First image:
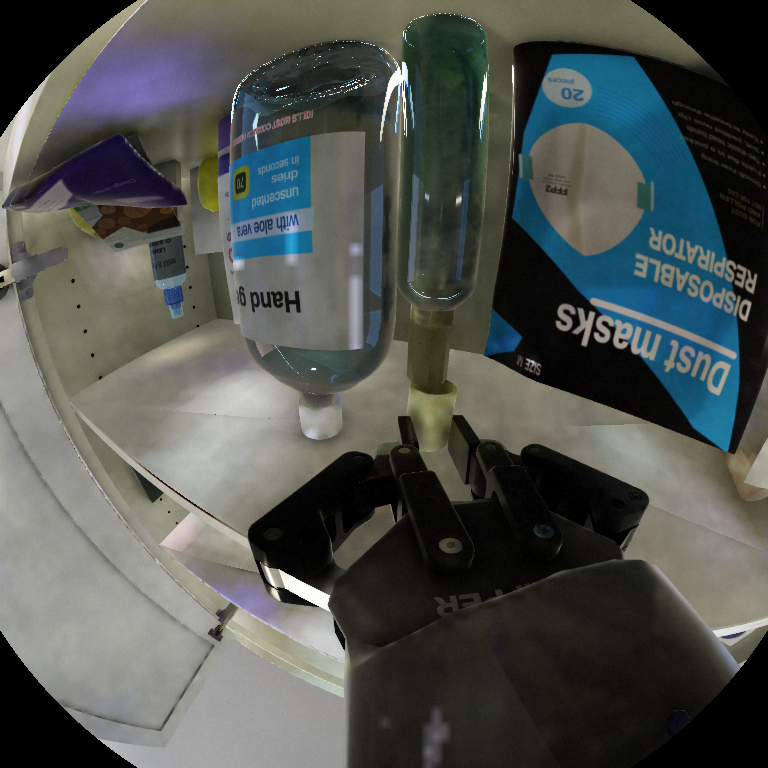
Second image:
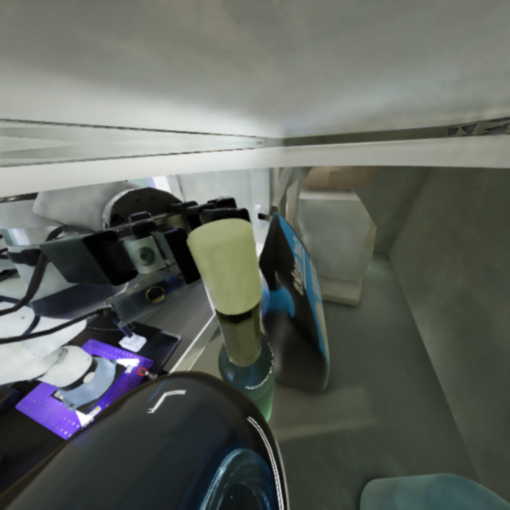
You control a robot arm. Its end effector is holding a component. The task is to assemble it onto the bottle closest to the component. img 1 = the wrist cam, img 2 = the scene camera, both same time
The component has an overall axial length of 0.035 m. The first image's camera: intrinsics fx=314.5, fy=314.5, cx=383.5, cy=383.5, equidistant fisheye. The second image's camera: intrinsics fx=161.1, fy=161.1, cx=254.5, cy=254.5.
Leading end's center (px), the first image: (433, 385)
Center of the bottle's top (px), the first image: (426, 376)
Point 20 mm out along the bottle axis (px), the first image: (424, 408)
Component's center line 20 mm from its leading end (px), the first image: (430, 418)
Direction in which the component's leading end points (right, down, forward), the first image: [0.03, -0.91, -0.42]
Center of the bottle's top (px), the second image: (236, 306)
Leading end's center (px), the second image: (237, 294)
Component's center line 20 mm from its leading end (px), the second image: (228, 260)
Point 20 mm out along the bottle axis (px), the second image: (231, 274)
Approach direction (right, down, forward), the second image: [0.05, 0.83, 0.55]
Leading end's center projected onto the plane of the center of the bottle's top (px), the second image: (238, 298)
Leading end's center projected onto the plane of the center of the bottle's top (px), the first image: (434, 380)

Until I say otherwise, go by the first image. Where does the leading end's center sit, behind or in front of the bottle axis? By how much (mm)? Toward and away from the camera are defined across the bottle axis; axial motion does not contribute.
2.6 mm in front

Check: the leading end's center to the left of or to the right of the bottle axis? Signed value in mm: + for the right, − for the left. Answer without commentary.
4.1

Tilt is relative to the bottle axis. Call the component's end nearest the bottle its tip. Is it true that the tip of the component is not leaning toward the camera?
Yes

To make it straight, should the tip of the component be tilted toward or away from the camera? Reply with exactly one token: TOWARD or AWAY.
TOWARD
